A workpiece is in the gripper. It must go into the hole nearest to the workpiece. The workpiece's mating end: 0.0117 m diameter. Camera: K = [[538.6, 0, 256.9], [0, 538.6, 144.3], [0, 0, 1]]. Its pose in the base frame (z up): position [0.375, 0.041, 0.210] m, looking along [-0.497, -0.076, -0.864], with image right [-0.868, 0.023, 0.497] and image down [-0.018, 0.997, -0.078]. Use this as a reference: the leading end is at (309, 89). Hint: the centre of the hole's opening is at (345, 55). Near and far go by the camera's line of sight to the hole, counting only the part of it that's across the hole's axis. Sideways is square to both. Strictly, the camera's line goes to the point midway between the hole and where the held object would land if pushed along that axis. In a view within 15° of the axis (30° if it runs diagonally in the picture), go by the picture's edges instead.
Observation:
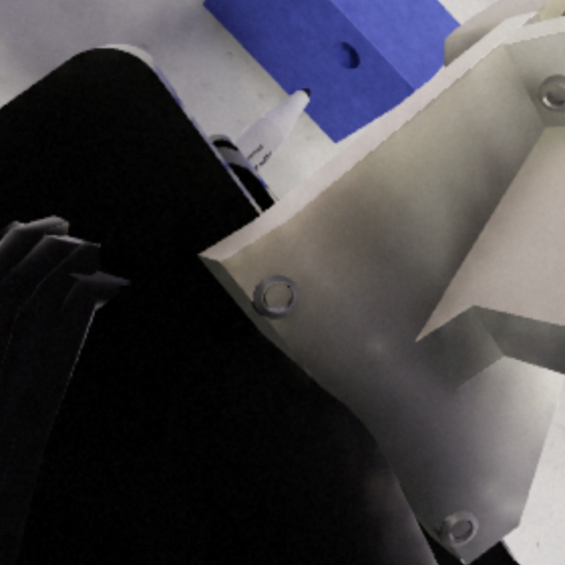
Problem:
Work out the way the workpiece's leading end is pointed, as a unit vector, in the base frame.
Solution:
[-0.76, -0.63, -0.13]
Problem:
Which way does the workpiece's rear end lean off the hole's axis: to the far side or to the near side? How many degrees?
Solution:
Near side, 7°
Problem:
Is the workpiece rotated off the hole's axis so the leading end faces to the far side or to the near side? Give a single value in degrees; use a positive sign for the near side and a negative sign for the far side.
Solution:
-7
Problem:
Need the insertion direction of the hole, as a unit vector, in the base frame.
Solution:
[-0.76, -0.65, 0.00]
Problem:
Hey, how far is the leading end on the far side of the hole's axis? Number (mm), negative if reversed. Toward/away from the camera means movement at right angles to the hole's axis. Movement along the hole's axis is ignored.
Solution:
2.1
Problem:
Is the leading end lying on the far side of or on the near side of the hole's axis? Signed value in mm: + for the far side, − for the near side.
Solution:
2.1
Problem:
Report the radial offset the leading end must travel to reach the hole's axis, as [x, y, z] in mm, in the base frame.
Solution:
[0.2, -0.3, 2.1]
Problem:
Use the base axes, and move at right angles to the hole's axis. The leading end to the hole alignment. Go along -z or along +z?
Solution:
+z
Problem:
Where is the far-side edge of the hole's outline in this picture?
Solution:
(338, 62)
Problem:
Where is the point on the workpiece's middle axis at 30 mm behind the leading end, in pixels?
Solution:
(263, 137)
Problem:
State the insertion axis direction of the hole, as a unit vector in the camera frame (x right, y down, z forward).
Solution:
[0.65, -0.63, 0.43]
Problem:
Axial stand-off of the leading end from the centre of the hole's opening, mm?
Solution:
21.4 mm
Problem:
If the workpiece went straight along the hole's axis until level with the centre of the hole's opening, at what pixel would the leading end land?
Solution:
(342, 57)
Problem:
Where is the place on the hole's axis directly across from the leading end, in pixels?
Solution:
(312, 87)
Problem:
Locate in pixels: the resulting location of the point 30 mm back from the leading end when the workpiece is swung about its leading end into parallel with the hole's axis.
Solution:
(258, 139)
